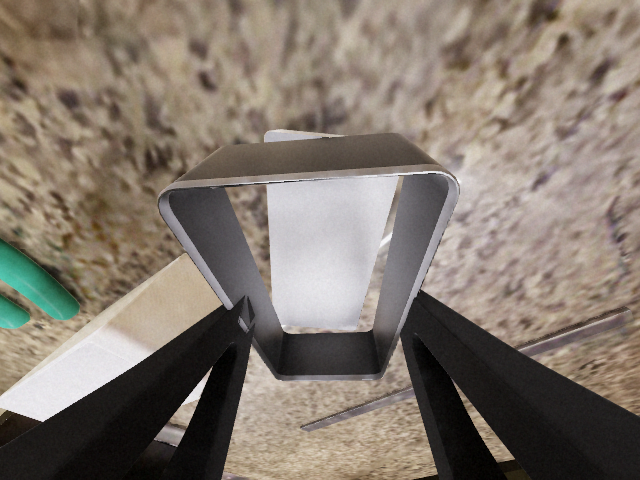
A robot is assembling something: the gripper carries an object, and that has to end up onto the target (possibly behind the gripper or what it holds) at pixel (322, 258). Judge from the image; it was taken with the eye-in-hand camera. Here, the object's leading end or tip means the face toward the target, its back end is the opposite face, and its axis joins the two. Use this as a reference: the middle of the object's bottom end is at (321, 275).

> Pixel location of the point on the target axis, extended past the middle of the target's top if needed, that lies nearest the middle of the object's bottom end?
(322, 276)
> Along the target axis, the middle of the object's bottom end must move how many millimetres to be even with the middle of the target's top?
12 mm
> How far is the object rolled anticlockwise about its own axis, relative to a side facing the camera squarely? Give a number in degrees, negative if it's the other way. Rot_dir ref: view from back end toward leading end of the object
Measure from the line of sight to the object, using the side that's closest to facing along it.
4
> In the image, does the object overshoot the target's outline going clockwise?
No.
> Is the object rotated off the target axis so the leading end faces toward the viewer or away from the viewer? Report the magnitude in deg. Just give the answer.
toward, 10°
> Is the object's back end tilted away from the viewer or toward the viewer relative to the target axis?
away
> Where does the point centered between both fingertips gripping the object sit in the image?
(321, 301)
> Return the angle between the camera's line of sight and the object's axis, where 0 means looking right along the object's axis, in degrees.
51°
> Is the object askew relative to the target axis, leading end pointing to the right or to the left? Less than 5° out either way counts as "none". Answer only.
none
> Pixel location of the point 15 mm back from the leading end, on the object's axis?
(321, 308)
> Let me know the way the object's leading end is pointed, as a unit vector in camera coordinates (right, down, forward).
[0.01, -0.65, 0.76]
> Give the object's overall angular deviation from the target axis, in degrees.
10°
